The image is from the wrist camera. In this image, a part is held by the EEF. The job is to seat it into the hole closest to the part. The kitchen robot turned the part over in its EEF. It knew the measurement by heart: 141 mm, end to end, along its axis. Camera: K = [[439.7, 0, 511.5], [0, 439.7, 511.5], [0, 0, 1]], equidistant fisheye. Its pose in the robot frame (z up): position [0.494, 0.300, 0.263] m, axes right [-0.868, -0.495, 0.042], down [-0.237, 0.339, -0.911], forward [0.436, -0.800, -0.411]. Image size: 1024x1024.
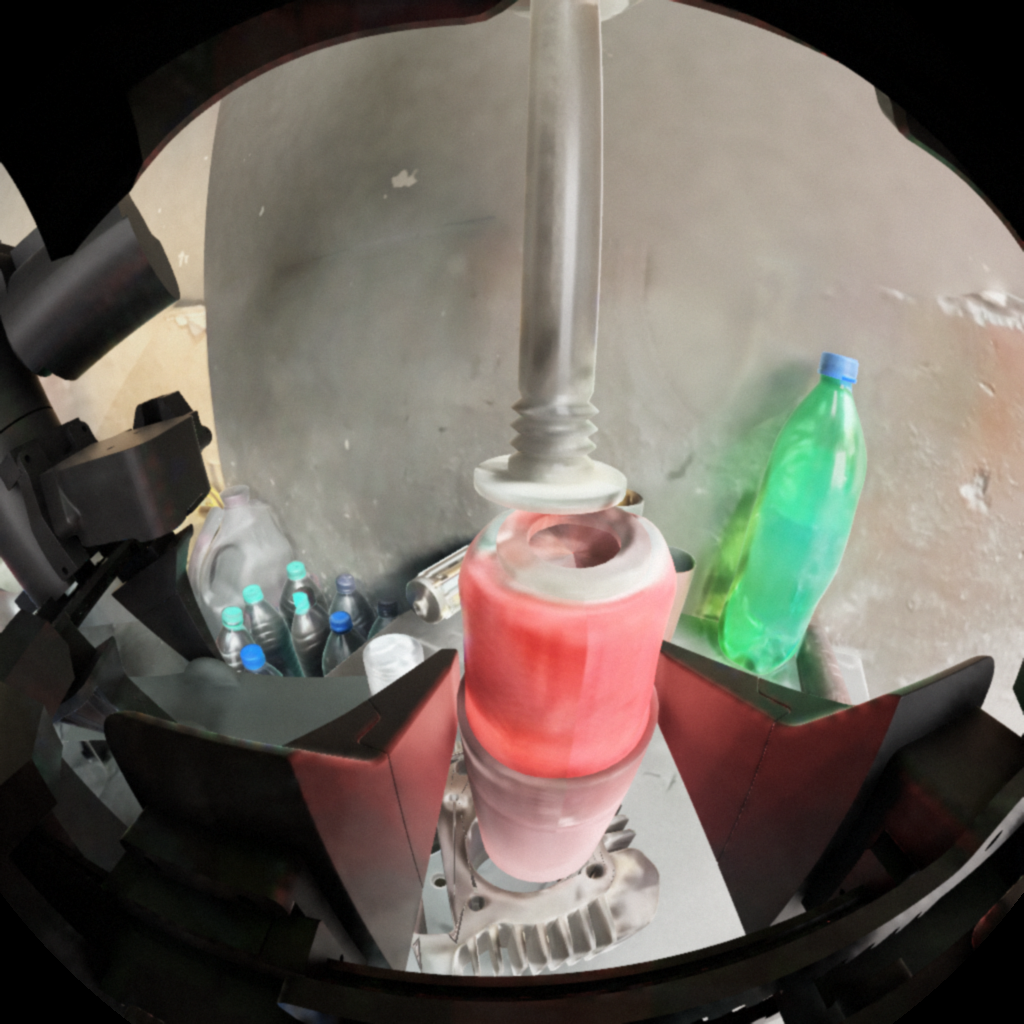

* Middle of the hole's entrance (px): (523, 843)
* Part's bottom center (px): (539, 829)
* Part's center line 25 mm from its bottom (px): (543, 808)
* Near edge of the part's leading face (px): (529, 881)
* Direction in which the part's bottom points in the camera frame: [0.00, 0.87, 0.50]
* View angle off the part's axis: 19.0°
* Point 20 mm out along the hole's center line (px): (526, 825)
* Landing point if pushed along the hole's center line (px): (536, 845)
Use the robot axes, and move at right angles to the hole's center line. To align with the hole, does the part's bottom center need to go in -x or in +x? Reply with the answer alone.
+x
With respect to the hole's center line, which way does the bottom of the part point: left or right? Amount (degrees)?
1.5° right
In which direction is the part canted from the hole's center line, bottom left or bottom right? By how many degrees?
1.5° right
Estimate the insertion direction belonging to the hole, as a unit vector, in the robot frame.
[0.00, 0.00, -1.00]
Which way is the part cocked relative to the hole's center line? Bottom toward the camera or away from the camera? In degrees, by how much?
5.8° away
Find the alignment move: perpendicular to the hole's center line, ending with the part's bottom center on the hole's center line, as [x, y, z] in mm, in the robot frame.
[5.5, 1.6, 0.0]
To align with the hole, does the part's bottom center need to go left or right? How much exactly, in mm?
5.7 mm left
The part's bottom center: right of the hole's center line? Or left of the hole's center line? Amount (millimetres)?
5.7 mm right
